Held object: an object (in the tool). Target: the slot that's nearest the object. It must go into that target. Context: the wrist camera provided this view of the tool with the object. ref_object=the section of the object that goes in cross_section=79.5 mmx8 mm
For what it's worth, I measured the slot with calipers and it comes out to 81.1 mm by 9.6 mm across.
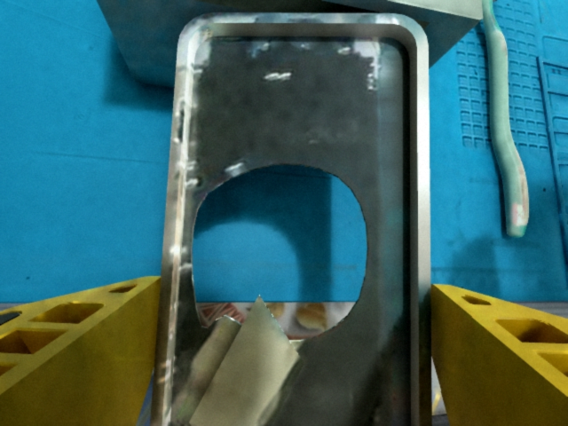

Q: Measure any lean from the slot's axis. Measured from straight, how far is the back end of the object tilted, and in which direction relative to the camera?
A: 4°, away from the camera
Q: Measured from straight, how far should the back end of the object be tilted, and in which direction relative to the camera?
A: 4°, toward the camera
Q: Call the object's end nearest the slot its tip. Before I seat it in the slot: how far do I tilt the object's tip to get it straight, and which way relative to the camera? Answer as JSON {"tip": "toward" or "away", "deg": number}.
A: {"tip": "away", "deg": 4}
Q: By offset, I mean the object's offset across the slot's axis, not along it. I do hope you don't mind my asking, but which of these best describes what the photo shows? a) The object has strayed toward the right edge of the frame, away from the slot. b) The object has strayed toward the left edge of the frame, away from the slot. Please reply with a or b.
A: b
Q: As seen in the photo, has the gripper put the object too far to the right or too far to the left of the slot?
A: It has put it too far to the left.
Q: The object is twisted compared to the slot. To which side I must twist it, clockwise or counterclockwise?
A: Clockwise
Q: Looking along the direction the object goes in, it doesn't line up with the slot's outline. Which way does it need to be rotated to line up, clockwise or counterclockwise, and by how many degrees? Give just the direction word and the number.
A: clockwise 13
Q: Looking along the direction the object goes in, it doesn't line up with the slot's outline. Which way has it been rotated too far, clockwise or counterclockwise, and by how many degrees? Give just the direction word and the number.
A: counterclockwise 13
